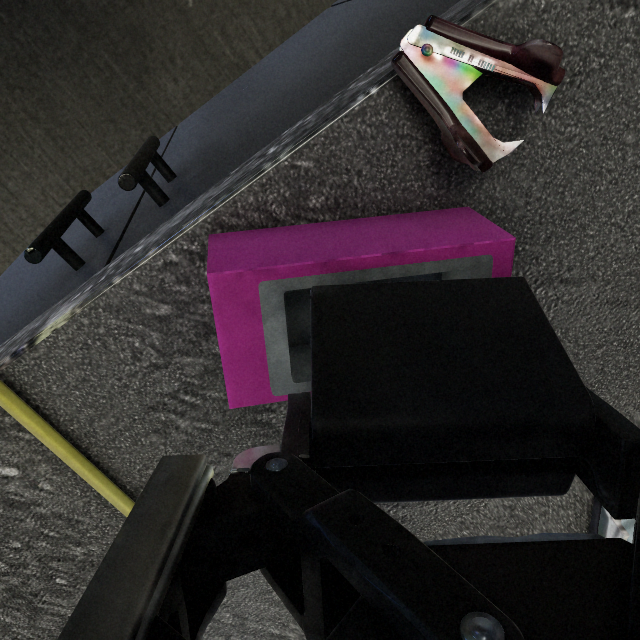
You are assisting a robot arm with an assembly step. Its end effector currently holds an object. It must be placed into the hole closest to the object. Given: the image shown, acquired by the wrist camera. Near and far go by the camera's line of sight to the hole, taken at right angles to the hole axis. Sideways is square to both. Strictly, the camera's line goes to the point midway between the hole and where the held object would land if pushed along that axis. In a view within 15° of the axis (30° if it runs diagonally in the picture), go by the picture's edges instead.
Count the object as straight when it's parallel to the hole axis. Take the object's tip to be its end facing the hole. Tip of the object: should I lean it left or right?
Left.

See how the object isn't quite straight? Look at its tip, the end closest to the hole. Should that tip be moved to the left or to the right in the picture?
Left

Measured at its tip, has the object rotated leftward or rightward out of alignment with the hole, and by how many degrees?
Rightward, 13°

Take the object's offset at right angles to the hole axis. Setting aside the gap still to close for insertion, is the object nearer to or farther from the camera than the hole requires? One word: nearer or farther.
nearer

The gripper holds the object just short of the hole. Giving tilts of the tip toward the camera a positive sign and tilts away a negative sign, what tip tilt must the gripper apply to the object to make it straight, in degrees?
-6°

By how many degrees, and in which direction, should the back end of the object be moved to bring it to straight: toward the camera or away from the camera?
6°, toward the camera

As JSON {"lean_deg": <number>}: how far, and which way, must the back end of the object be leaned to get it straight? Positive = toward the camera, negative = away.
{"lean_deg": 6}

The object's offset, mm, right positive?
11 mm

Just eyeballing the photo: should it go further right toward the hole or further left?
It should go further left.
